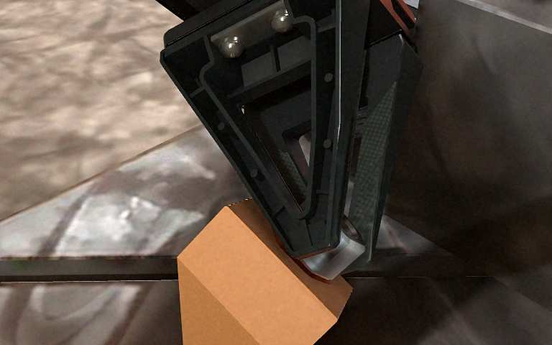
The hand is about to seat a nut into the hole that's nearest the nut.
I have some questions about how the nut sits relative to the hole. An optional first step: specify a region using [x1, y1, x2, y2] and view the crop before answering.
[250, 190, 350, 290]
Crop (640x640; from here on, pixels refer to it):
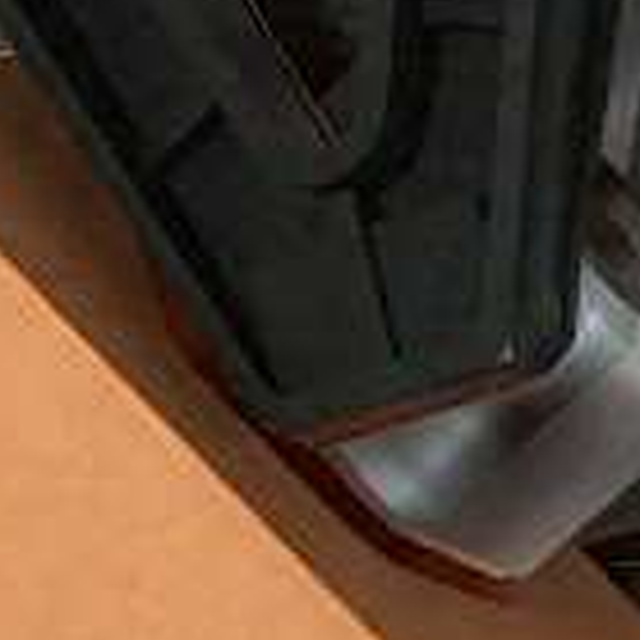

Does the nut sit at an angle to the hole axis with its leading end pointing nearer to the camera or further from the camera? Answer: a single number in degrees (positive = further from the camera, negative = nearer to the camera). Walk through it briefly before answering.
Leading end at (347, 405)
10 mm back along its center line: (497, 270)
If it were straight, that would be at (490, 261)
The difference has a component of 1.1 px nearer to the camera
At about 4.36 px/mm, that's 1.1 / 4.36 = 0.3 mm
Its tail end leans asin(0.3 / 10) = 2° that way, so its leading end points further from the camera
So: 2

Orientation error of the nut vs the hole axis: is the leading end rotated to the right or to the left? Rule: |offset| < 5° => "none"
none

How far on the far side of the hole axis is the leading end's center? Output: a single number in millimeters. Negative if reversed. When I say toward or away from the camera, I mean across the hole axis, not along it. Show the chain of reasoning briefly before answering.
Leading end at (347, 405), hole at (325, 414)
Gap along the axis ≈ 1.2 mm
Pushed straight in, it lands at (331, 421)
Its miss has a component of 0.7 px nearer to the camera
Scale that way ≈ 5.39 px/mm
Offset = 0.7 / 5.39 = 0.1 mm
So: -0.1

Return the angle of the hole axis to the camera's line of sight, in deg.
75

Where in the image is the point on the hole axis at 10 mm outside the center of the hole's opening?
(467, 271)

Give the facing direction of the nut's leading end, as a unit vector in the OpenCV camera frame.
[-0.70, 0.67, 0.23]
